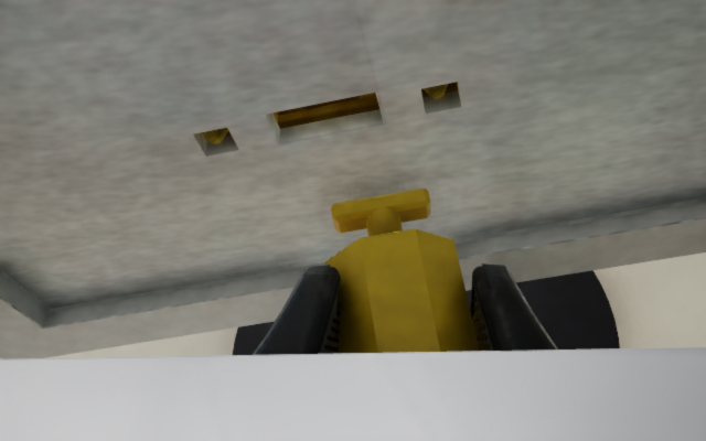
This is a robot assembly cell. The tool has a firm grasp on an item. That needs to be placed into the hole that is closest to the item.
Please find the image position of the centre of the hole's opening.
(326, 120)
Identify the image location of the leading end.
(379, 201)
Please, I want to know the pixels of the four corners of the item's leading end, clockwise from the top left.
(329, 201), (427, 184), (427, 201), (333, 217)
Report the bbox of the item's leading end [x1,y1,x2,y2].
[329, 184, 427, 217]
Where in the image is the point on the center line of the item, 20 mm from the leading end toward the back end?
(395, 290)
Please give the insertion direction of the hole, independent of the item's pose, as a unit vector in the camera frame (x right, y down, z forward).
[-0.07, -0.82, 0.57]
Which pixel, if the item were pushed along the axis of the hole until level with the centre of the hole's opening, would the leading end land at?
(375, 161)
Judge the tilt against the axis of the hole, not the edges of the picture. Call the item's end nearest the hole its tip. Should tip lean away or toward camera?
away
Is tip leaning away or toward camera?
toward
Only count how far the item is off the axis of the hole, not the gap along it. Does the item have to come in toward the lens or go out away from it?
in
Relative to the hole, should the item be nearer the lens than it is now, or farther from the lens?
Nearer
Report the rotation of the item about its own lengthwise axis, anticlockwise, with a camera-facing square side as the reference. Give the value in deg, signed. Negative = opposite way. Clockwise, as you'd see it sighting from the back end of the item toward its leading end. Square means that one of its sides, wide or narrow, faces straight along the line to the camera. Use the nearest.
-1.5
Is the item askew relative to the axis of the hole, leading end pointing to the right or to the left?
left
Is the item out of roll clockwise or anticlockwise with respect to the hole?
clockwise
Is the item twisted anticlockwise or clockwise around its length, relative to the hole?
clockwise
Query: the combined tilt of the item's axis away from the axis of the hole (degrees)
7.7 degrees
